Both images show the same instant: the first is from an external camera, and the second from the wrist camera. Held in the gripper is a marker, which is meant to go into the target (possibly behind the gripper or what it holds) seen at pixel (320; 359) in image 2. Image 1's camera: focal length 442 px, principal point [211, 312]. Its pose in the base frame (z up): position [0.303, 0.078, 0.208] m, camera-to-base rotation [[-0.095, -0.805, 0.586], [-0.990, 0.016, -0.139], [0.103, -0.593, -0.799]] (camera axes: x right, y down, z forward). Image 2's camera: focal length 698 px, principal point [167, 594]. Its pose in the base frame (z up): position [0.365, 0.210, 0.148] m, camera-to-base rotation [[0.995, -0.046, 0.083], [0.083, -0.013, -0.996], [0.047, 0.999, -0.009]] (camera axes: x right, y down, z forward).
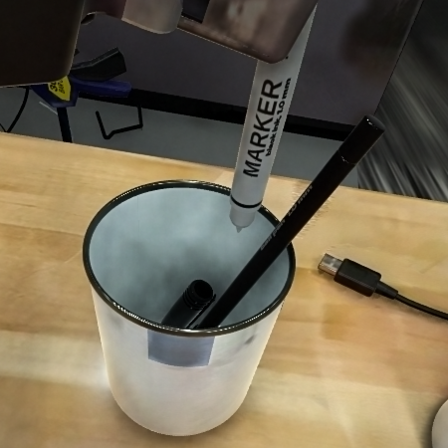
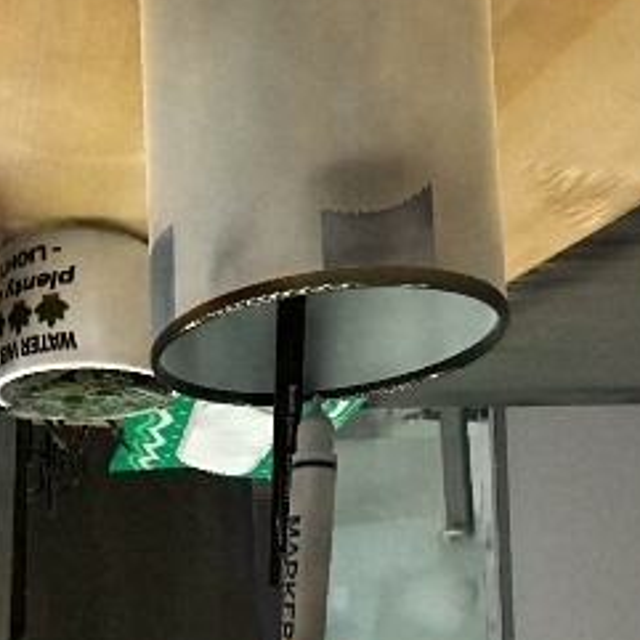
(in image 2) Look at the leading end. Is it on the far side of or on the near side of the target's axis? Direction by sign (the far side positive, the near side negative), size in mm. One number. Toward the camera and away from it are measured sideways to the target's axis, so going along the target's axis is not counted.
17.0
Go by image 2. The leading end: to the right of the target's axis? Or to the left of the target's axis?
left
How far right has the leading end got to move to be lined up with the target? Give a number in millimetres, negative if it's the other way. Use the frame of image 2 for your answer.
1.3
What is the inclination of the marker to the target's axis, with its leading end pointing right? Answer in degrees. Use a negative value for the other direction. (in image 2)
5
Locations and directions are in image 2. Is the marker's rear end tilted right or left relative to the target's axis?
left
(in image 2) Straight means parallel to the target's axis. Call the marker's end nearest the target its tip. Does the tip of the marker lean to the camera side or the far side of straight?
It leans to the far side, by 2°.
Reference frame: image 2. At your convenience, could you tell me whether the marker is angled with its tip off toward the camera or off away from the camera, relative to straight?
Away
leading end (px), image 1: [238, 231]
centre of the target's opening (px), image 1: [192, 245]
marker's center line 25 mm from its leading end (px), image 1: [251, 177]
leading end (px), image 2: [316, 394]
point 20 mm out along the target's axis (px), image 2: [325, 451]
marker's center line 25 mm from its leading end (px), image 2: [312, 498]
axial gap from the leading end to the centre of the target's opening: 2.9 mm
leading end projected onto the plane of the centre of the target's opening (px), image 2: [316, 382]
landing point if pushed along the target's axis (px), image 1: [237, 237]
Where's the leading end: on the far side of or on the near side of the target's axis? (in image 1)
far side
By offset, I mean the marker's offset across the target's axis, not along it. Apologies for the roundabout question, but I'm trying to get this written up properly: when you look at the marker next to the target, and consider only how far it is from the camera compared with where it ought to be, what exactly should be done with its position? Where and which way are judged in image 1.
Move it closer to the camera
